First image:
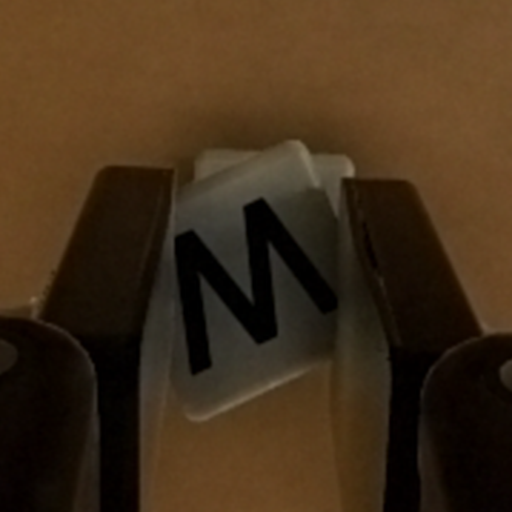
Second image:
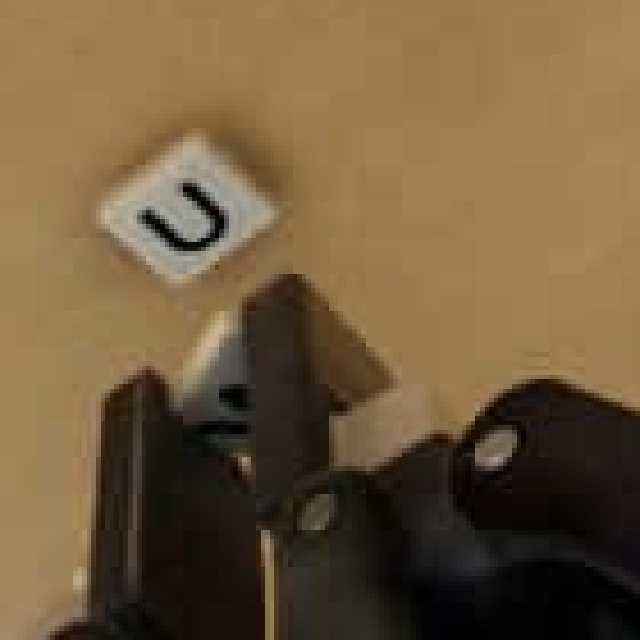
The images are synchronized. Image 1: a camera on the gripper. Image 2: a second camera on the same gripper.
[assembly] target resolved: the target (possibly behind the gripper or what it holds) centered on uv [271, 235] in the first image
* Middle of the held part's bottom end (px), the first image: (246, 273)
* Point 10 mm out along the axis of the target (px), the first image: (272, 244)
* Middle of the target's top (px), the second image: (191, 218)
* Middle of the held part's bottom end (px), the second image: (252, 375)
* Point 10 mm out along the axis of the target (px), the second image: (205, 269)
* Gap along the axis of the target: 30.8 mm
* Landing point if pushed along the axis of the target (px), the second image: (203, 206)
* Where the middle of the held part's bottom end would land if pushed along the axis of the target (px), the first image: (250, 238)
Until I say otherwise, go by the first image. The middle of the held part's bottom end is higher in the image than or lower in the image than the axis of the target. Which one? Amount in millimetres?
0.4 mm lower
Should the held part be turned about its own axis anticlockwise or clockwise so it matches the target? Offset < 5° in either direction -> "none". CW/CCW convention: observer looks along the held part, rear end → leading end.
Clockwise
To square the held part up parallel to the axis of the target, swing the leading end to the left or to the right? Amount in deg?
1° right
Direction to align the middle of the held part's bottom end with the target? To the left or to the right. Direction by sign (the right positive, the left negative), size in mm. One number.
2.5
